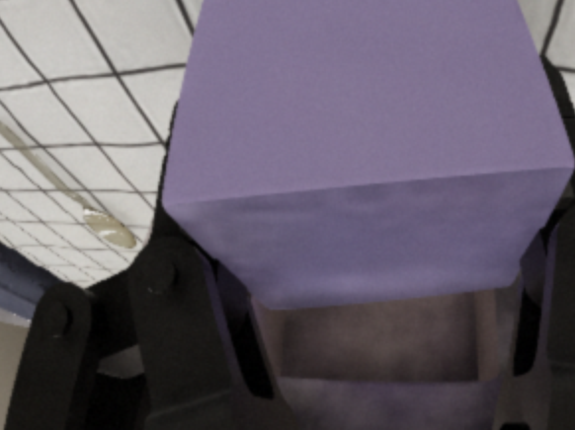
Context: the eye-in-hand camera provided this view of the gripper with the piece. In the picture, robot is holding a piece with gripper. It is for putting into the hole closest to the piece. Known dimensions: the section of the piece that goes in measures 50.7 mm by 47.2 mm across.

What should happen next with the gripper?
Twist the piece 6.8° clockwise, as seen from its rear end. Move the piece 3.9 mm left and 13.7 mm to the near side. Then push it straight in.
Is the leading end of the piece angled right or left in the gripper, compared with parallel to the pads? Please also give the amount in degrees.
Right, 0.2°
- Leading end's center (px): (379, 200)
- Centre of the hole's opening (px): (372, 266)
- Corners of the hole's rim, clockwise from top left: (269, 168), (486, 170), (499, 380), (243, 374)
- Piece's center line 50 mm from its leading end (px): (362, 29)
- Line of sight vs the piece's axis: 27.6°
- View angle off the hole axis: 19.8°
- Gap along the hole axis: 4.1 mm
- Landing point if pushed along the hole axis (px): (380, 208)
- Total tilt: 0.1°
